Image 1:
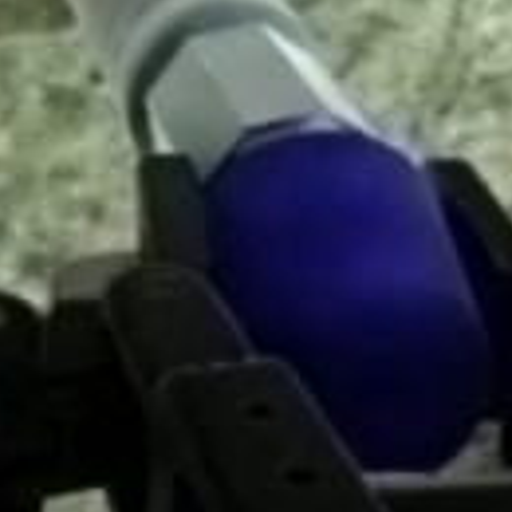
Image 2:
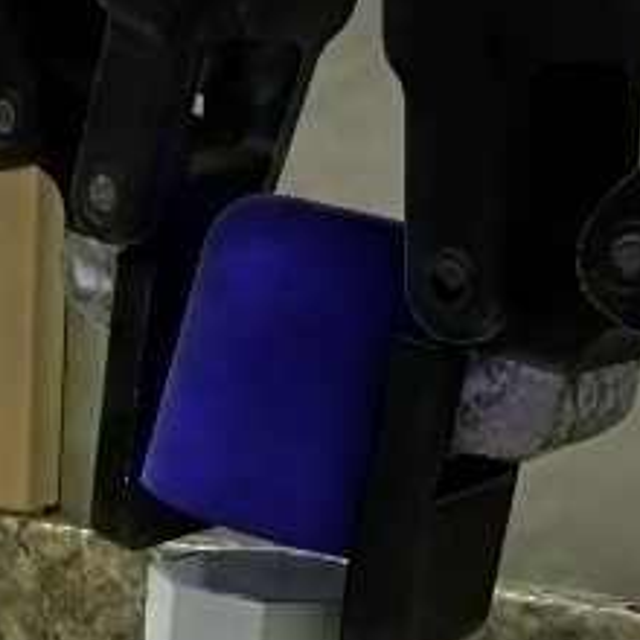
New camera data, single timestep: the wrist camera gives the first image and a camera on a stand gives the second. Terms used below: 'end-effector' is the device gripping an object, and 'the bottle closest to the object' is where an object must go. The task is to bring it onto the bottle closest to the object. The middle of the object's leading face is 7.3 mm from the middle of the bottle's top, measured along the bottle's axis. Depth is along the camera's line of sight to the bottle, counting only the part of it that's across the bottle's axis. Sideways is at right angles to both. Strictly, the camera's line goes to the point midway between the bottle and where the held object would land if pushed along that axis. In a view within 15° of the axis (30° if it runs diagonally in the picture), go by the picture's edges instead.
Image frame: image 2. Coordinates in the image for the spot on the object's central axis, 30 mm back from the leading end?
[355, 268]
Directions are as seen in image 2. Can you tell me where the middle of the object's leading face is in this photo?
[285, 513]
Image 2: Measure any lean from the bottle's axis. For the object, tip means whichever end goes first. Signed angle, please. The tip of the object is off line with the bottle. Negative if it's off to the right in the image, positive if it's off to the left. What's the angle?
11°
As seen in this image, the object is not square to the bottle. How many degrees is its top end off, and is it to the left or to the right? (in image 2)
11 degrees, to the right
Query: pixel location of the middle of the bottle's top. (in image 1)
[295, 205]
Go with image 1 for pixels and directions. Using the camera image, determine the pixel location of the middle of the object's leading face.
[312, 242]
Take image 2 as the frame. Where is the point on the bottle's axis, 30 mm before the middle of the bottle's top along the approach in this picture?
[292, 325]
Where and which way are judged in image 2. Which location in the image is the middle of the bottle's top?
[273, 573]
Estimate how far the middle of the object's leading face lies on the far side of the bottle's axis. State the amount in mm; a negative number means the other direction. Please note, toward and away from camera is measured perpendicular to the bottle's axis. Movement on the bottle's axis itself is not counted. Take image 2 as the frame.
1.5
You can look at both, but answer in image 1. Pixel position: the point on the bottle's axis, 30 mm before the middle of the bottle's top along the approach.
[372, 327]
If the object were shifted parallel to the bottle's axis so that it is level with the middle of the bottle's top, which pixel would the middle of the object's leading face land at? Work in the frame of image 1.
[295, 215]
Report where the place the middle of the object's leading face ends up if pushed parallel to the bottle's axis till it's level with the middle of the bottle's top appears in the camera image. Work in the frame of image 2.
[280, 571]
